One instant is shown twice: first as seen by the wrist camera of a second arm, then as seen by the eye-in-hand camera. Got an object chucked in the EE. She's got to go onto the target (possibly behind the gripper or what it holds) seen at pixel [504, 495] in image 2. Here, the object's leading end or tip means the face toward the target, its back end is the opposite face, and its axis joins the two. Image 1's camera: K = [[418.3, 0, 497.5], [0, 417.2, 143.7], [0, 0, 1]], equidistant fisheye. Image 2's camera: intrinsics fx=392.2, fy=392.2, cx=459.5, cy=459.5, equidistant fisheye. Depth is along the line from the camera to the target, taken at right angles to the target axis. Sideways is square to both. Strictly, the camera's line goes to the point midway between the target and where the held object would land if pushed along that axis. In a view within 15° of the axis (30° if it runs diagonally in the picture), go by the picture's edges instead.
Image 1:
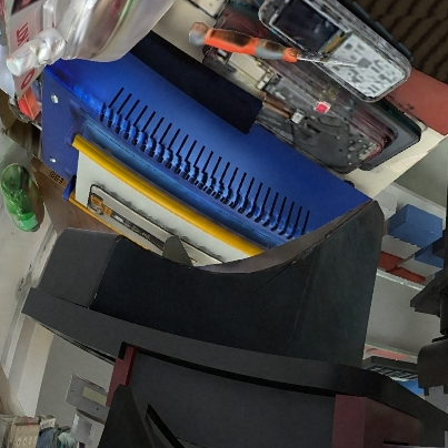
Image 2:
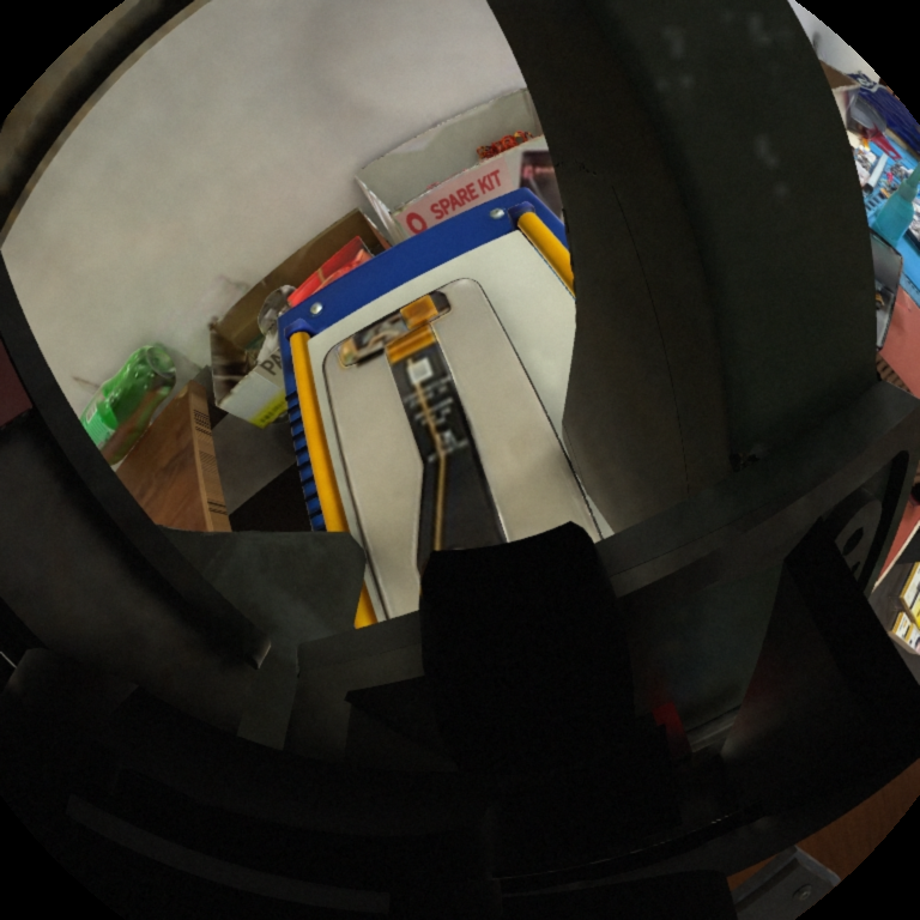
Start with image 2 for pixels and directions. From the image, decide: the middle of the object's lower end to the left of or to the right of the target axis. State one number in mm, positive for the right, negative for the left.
-15.2
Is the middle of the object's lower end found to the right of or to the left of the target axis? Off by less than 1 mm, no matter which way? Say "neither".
left
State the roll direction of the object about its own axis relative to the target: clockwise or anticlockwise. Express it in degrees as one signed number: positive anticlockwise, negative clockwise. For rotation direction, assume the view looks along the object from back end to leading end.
-1
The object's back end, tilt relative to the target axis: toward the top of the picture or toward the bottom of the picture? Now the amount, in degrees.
0°
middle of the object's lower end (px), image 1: (160, 241)
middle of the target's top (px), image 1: (170, 237)
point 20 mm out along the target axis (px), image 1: (163, 257)
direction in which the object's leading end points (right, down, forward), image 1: [-0.02, -0.74, 0.67]
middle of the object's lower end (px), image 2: (455, 494)
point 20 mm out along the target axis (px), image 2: (492, 482)
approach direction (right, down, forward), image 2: [0.28, 0.26, 0.92]
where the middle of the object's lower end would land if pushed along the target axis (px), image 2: (458, 495)
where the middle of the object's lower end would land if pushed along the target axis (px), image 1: (162, 238)
